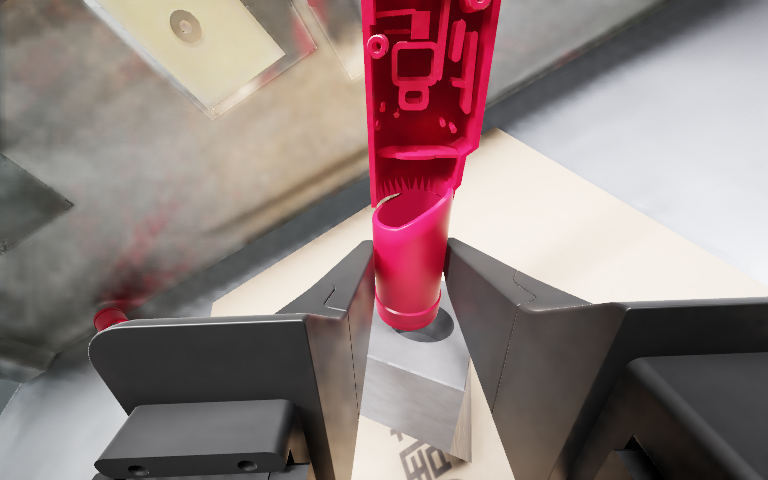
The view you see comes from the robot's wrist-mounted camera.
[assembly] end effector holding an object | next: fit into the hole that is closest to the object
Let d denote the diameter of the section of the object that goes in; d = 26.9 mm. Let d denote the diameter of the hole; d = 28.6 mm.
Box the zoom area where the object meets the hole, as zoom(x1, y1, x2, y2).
zoom(250, 70, 570, 390)
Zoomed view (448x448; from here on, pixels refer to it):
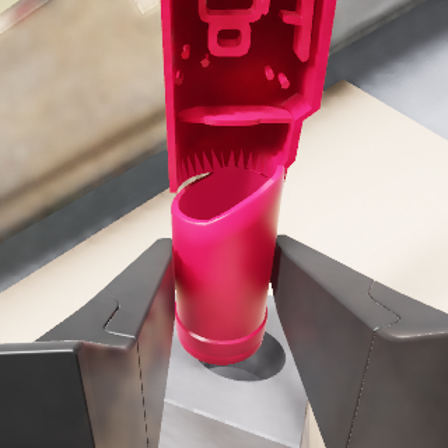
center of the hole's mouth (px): (238, 348)
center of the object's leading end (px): (219, 330)
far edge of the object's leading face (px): (224, 300)
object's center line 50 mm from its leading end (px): (225, 184)
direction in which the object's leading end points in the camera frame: [0.02, 0.81, 0.59]
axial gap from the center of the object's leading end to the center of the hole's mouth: 6 mm
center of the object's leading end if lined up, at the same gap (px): (241, 332)
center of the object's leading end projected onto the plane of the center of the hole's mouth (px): (217, 346)
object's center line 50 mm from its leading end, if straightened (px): (240, 167)
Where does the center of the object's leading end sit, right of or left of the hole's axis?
left
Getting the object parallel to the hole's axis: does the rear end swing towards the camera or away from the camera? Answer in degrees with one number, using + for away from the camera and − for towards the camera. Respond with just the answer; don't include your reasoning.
14
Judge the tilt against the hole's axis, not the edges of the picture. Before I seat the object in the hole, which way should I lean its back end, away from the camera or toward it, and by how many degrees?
Away from the camera, by 14 degrees.
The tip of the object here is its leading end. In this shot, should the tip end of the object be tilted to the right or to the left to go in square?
It should be tilted to the left.
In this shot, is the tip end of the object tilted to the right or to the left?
It's tilted to the right.
